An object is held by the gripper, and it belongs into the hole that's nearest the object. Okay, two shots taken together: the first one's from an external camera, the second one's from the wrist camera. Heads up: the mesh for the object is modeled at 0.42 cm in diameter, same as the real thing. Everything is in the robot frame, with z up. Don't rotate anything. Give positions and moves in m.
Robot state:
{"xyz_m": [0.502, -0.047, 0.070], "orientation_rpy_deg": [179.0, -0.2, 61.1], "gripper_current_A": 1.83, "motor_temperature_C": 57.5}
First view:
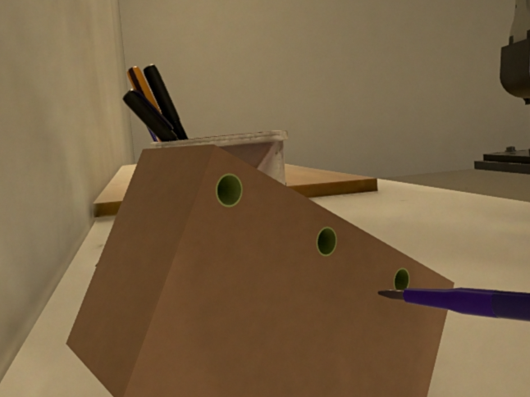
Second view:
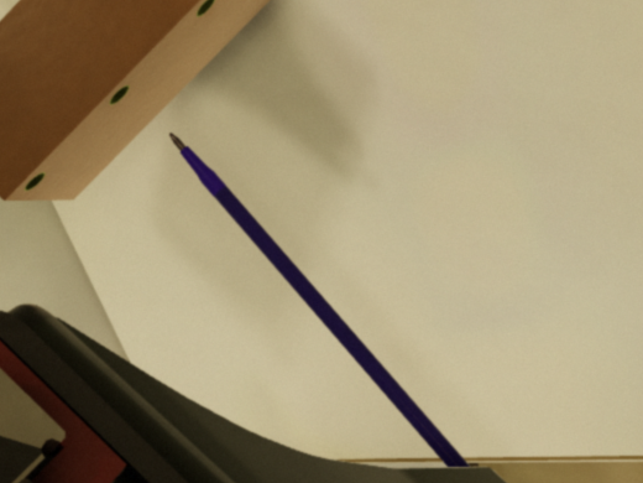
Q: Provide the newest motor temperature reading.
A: 57.5 C
